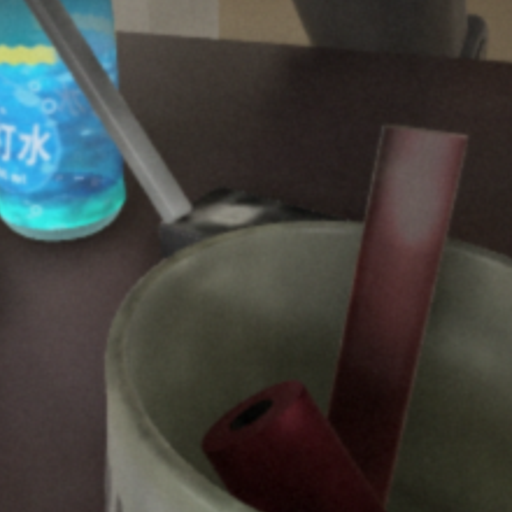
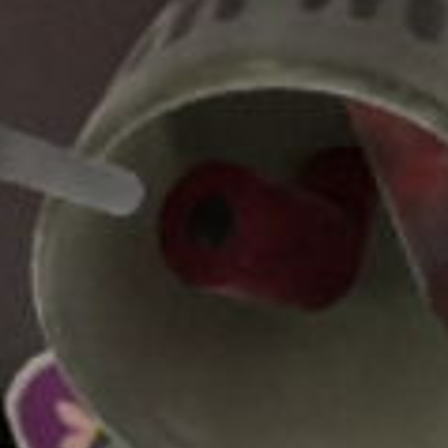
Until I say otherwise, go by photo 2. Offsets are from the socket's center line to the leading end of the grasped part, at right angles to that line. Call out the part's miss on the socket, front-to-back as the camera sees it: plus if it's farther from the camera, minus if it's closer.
-9.6 mm
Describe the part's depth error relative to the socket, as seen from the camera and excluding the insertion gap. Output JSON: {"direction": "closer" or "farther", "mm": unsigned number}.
{"direction": "closer", "mm": 9.6}
